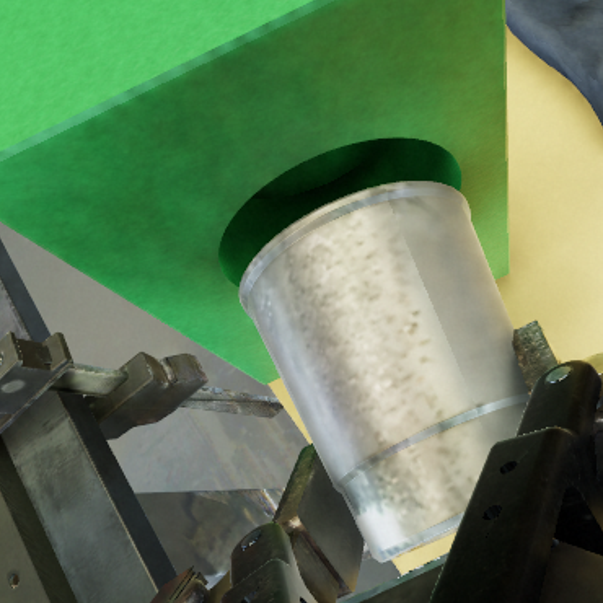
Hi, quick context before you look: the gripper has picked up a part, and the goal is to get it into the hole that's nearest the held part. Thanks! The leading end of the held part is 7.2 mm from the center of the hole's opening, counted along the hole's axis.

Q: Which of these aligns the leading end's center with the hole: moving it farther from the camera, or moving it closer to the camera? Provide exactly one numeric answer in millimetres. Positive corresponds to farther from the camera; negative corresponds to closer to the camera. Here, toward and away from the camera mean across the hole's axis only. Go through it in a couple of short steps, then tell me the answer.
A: Leading end at [356, 258], hole at [344, 227]
Gap along the axis ≈ 7.2 mm
Pushed straight in, it lands at [346, 236]
Its miss has a component of 8.4 px farther from the camera
Scale that way ≈ 1.78 px/mm
Offset = 8.4 / 1.78 = 4.7 mm
Answer: -4.7
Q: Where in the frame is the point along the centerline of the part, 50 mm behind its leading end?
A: [436, 432]
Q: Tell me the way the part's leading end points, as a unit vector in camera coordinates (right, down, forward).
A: [-0.38, -0.85, 0.37]
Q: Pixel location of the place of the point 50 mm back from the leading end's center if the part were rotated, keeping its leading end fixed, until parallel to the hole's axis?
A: [433, 433]
